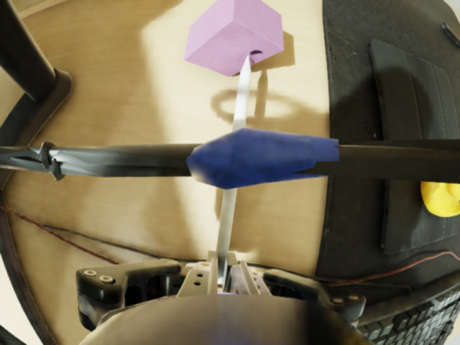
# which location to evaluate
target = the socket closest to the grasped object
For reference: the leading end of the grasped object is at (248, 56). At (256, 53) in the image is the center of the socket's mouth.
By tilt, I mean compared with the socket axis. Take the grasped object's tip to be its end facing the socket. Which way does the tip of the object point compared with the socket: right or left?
Right
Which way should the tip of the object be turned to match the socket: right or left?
Left
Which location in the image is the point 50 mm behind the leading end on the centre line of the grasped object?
(240, 113)
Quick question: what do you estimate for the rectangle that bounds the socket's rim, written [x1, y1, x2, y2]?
[249, 50, 263, 57]
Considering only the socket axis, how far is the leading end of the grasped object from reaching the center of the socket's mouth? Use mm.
1.6 mm
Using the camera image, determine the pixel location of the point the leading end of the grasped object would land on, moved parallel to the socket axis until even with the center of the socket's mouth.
(248, 54)
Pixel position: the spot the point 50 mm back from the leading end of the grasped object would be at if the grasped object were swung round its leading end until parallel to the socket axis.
(246, 113)
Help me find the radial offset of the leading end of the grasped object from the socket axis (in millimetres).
6.9 mm
